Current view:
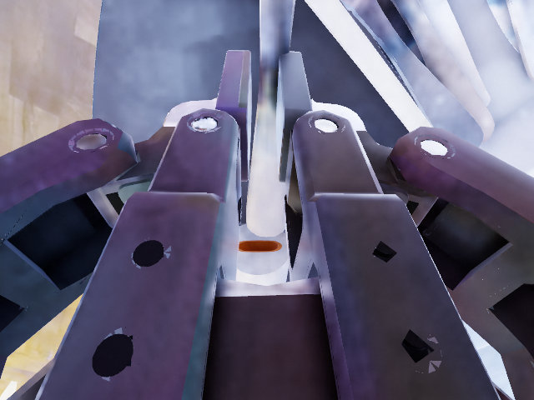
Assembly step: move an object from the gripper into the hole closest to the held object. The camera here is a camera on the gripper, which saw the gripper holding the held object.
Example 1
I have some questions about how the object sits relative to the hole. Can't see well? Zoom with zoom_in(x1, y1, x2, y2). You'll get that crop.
zoom_in(200, 110, 360, 270)
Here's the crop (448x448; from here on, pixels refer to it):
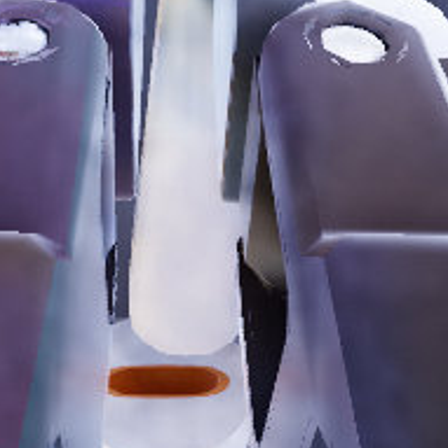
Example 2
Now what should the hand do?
Move the object 4.5 mm left and 1.3 mm away from the camera. Then push it straight in.
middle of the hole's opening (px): (163, 381)
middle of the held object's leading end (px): (186, 351)
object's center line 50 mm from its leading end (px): (196, 138)
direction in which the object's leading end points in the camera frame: [-0.03, 0.70, 0.71]
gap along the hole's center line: 11.6 mm
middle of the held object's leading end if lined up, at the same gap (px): (163, 345)
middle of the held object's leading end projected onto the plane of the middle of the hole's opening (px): (185, 386)
